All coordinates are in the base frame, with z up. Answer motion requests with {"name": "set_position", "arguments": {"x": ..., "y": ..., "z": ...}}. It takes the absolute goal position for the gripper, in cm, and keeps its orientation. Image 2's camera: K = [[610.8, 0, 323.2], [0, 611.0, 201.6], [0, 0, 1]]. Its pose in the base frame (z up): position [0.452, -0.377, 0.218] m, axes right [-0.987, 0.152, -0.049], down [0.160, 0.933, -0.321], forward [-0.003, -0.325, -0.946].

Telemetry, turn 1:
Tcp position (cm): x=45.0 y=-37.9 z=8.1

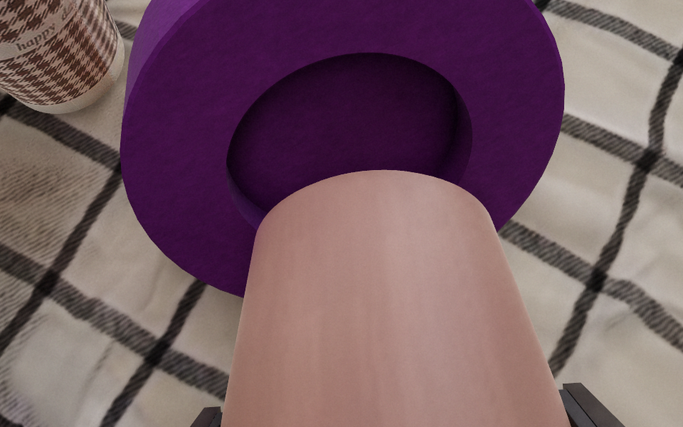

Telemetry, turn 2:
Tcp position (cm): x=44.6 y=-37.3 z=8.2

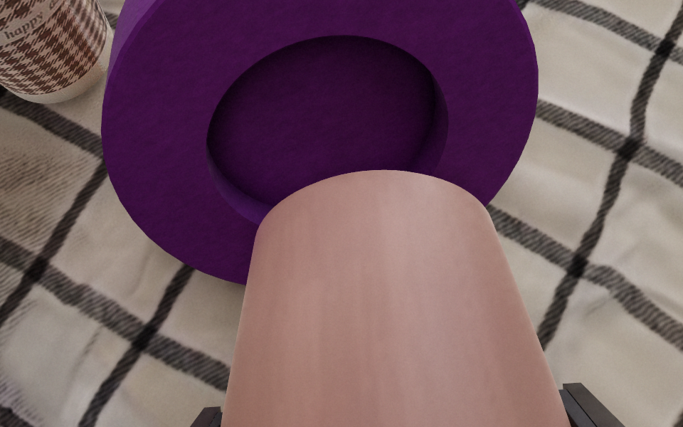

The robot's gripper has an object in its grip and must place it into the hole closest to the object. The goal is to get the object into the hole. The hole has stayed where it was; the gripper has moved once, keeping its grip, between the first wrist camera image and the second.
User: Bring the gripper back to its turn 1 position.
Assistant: {"name": "set_position", "arguments": {"x": 45.0, "y": -37.9, "z": 8.1}}
